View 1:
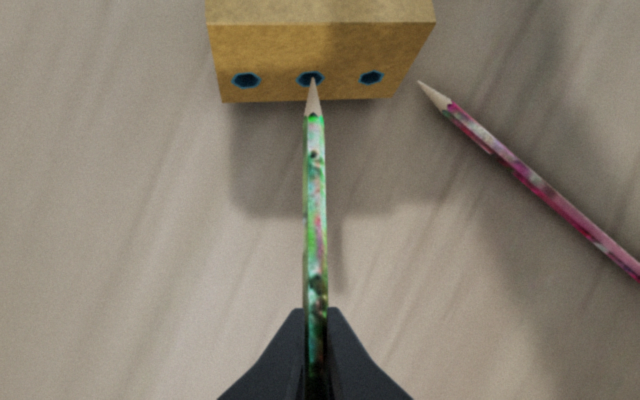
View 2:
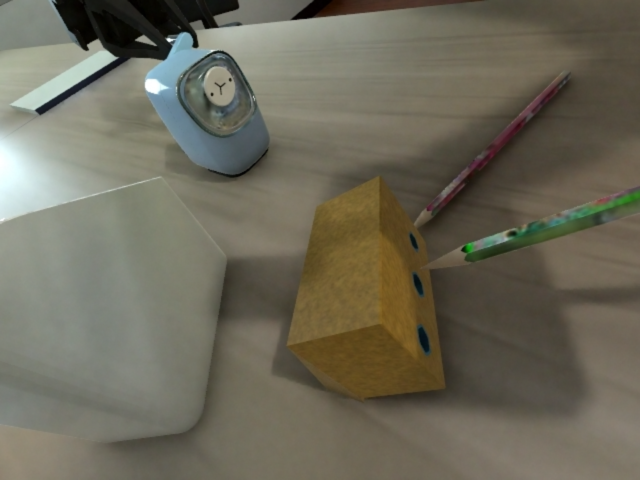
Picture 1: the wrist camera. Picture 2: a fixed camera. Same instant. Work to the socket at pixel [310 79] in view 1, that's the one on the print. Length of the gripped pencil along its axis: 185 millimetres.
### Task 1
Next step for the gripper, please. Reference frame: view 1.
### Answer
Swing the gripped pencil's tail end 4.8° right and 8.8° to the far side, pivoting on its leading end. Shift the gripped pencil 1.0 mm left and 9.2 mm to the far side. Then guide it straight in.
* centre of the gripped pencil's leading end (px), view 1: [312, 78]
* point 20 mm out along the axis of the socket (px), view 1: [315, 124]
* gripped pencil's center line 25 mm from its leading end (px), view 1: [313, 134]
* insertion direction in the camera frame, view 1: [-0.11, -0.96, 0.26]
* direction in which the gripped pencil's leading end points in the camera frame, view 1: [-0.02, -0.92, 0.40]
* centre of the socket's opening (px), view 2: [418, 284]
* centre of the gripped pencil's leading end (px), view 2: [421, 269]
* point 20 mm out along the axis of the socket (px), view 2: [466, 270]
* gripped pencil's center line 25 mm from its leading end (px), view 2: [485, 248]
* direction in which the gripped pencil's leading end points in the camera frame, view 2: [-0.70, 0.34, 0.63]
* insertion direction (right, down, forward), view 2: [-0.80, 0.34, 0.49]
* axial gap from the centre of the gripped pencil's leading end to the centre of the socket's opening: 5.3 mm
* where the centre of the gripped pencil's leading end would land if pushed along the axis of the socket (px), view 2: [408, 273]
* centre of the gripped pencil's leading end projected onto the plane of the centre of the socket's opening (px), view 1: [311, 65]
